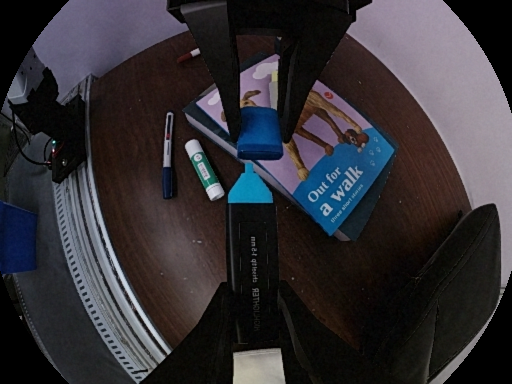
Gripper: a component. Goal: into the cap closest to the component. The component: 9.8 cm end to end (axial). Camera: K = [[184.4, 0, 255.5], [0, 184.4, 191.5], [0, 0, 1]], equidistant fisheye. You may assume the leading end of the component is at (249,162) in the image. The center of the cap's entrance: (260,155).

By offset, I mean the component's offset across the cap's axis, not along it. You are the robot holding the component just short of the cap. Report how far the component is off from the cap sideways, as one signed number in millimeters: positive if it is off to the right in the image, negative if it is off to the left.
-6.7 mm

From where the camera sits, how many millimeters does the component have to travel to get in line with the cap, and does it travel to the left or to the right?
6.7 mm, to the right

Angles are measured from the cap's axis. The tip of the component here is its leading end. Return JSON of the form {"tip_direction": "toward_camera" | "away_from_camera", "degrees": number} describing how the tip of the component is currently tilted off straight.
{"tip_direction": "away_from_camera", "degrees": 5}

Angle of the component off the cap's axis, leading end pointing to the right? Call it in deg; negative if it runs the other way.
0

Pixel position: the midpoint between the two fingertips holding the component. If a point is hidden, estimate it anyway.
(253,288)

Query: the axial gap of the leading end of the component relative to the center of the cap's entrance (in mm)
4.0 mm

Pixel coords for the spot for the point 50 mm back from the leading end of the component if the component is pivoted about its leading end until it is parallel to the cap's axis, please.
(251,251)

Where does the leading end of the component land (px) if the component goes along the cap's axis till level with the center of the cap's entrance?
(248,156)
